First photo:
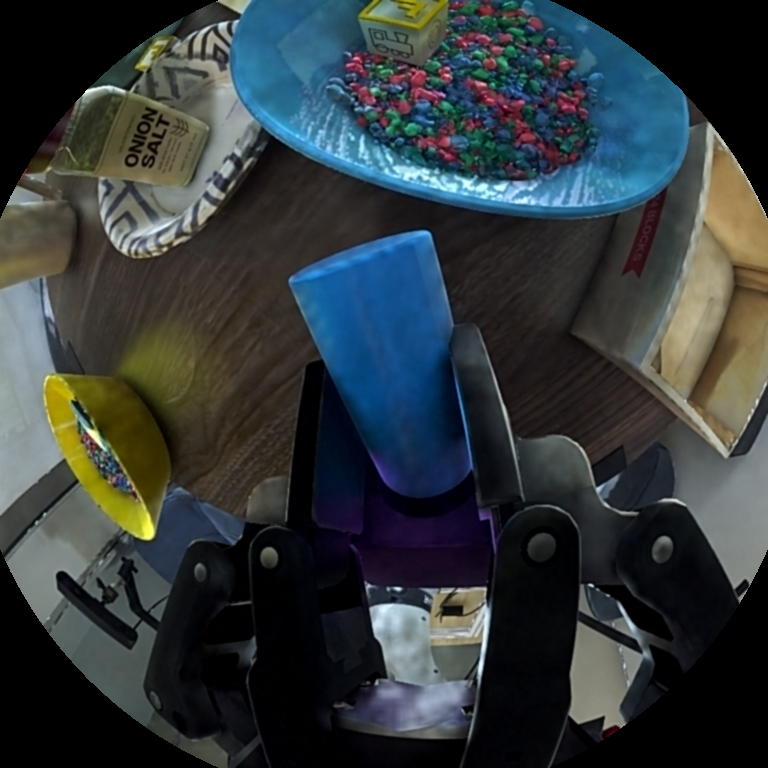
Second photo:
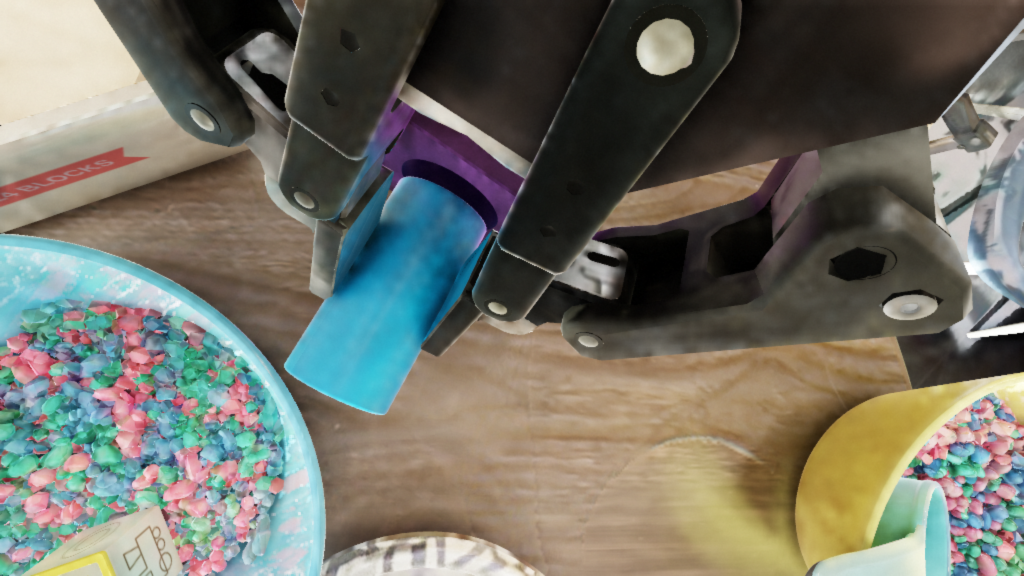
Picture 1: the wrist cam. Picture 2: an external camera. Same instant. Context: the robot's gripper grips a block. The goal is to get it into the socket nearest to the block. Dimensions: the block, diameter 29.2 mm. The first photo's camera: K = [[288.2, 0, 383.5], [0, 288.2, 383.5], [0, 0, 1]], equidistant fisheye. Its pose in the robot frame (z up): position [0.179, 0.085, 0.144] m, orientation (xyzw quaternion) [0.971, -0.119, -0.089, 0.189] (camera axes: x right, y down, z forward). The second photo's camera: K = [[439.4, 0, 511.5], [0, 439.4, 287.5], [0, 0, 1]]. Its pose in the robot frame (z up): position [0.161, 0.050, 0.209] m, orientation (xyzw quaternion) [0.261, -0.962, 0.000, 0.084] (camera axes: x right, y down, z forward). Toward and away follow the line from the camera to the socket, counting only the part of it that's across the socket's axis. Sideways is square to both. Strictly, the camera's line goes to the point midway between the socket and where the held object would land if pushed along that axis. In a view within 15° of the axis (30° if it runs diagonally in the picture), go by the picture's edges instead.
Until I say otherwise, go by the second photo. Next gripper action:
Tilt the block's tail end 3 degrees to the near side, pivoting on its leading end. Move the block 2.9 mm to the near side. Then push it straight in.
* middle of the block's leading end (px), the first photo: (426,457)
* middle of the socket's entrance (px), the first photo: (428,469)
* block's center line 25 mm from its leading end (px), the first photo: (405,391)
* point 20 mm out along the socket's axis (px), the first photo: (413,423)
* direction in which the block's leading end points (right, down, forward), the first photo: [0.30, 0.80, 0.52]
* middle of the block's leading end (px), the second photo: (443,206)
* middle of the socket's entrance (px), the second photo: (449,197)
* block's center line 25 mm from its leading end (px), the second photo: (401,278)
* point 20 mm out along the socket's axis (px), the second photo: (415,253)
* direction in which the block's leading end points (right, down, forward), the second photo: [0.44, -0.86, 0.24]
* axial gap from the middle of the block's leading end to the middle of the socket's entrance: 2.4 mm
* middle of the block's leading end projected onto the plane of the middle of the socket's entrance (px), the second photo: (447,200)
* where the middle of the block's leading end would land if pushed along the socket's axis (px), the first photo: (428,462)
